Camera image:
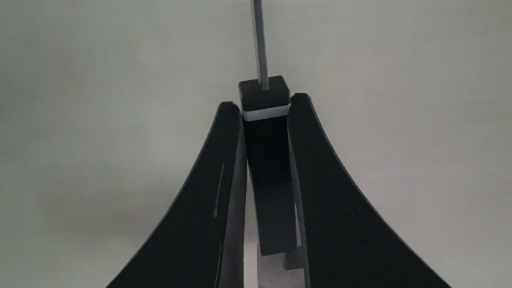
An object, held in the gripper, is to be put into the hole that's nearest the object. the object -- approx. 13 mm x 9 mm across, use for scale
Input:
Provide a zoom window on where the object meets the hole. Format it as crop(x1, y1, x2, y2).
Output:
crop(220, 118, 390, 288)
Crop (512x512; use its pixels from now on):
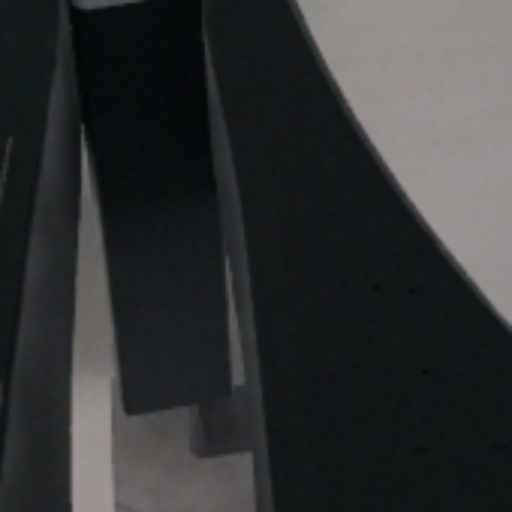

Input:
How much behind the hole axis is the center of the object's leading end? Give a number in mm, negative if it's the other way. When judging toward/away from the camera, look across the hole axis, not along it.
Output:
-3.2

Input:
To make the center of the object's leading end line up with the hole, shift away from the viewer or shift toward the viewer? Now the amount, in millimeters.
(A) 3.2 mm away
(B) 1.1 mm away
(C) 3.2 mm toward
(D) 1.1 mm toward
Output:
A

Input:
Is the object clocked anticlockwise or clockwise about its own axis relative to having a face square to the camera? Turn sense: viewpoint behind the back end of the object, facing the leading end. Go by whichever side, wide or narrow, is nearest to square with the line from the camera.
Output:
Anticlockwise

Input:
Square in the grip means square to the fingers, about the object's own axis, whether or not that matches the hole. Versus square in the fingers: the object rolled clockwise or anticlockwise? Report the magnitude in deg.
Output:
Anticlockwise, 10.7 degrees

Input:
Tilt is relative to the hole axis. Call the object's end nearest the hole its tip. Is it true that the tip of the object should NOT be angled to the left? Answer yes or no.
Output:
yes

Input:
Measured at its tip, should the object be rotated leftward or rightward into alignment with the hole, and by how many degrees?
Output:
Rightward, 6.4°

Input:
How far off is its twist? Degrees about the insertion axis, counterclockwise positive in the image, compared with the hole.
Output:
+8.2

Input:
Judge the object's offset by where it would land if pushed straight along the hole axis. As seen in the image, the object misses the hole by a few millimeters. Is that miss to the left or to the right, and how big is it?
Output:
To the left, 7.6 mm

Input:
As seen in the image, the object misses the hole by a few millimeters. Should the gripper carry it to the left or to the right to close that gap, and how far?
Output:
To the right, 7.6 mm

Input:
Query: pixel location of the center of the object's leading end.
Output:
(173, 383)

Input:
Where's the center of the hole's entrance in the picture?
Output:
(246, 417)

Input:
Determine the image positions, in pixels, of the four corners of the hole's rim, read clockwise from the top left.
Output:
(185, 393), (299, 375), (311, 442), (190, 460)

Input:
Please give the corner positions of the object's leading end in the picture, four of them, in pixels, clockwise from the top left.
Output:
(112, 365), (218, 345), (236, 402), (125, 423)

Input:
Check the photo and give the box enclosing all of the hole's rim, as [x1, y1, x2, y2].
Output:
[185, 375, 311, 460]

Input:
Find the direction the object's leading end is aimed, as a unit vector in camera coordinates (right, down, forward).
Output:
[0.09, 0.81, 0.58]

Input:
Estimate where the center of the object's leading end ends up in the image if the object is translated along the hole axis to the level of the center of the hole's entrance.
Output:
(190, 451)

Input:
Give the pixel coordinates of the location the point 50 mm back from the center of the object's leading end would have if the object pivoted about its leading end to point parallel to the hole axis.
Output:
(82, 32)

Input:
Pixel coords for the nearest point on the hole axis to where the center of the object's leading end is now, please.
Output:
(231, 348)
